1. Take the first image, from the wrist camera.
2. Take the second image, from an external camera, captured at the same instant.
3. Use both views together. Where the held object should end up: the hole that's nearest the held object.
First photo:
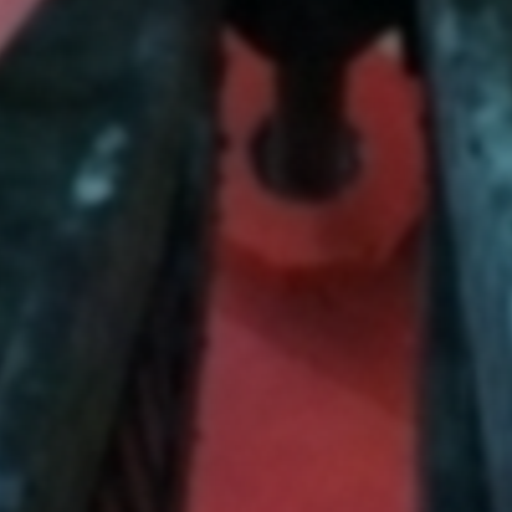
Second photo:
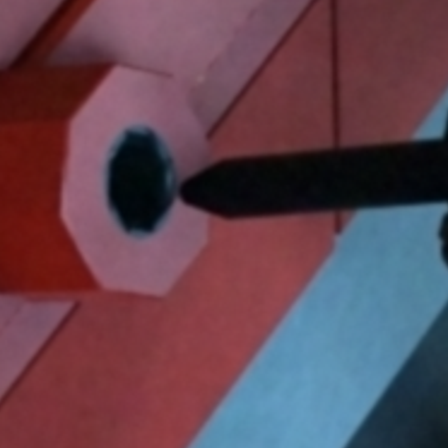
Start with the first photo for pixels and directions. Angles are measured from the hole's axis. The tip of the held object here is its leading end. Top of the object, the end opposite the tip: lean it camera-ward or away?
Camera-ward
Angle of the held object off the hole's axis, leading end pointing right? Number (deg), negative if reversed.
+1
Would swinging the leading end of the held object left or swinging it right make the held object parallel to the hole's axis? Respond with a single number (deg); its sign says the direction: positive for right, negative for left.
-1
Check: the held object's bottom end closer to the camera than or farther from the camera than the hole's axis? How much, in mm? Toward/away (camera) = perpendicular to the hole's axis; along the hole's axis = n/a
4 mm closer
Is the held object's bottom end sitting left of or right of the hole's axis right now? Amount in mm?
1 mm right
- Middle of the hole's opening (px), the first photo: (305, 152)
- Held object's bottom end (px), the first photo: (309, 190)
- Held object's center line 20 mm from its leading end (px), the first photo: (310, 100)
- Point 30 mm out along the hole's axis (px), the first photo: (312, 48)
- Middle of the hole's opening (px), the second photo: (139, 182)
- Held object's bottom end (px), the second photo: (186, 192)
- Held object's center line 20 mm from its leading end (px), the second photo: (333, 179)
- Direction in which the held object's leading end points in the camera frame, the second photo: [-0.64, -0.01, 0.77]
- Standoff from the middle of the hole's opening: 2 mm
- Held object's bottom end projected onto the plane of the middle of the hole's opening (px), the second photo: (168, 193)
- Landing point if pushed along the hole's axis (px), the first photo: (309, 195)
